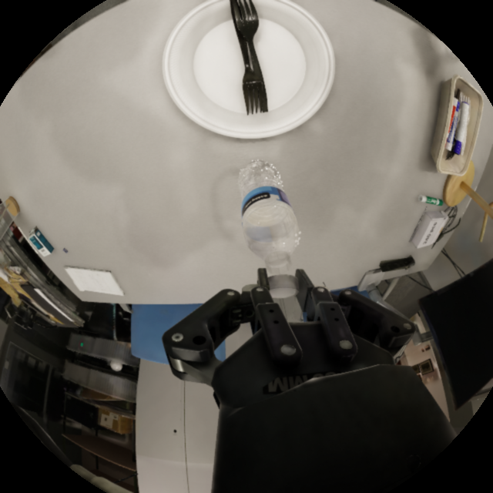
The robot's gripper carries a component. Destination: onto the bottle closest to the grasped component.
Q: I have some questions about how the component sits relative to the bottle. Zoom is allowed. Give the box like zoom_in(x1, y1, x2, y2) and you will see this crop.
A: zoom_in(250, 220, 350, 320)
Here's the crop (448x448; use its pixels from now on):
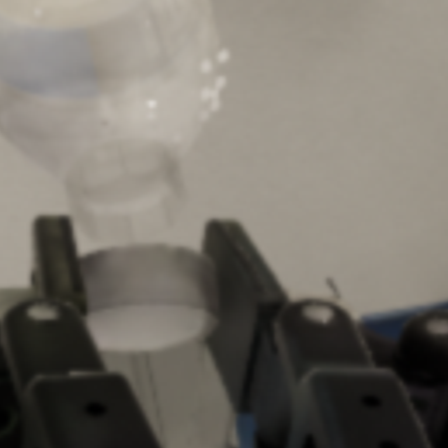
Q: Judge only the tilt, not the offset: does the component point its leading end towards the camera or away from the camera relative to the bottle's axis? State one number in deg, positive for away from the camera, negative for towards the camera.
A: -12
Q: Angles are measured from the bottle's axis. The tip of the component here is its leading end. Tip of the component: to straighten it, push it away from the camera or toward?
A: Away
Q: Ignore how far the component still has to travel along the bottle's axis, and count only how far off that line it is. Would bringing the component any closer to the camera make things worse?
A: Yes
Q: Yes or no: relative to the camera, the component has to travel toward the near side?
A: No
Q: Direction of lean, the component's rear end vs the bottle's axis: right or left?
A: Left
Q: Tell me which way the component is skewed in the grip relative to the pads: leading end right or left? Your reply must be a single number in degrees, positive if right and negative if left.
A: 0
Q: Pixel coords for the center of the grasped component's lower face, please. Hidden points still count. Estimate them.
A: (138, 271)
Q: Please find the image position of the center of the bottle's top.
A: (130, 211)
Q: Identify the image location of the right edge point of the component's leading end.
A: (215, 264)
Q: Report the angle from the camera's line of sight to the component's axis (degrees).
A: 69
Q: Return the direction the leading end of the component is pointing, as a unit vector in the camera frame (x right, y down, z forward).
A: [0.03, -0.86, 0.51]
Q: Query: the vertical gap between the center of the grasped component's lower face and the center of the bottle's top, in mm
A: 17.0
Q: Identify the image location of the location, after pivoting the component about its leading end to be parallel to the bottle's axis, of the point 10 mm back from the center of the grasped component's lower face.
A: (147, 315)
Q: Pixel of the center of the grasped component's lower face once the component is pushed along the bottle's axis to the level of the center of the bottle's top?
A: (123, 202)
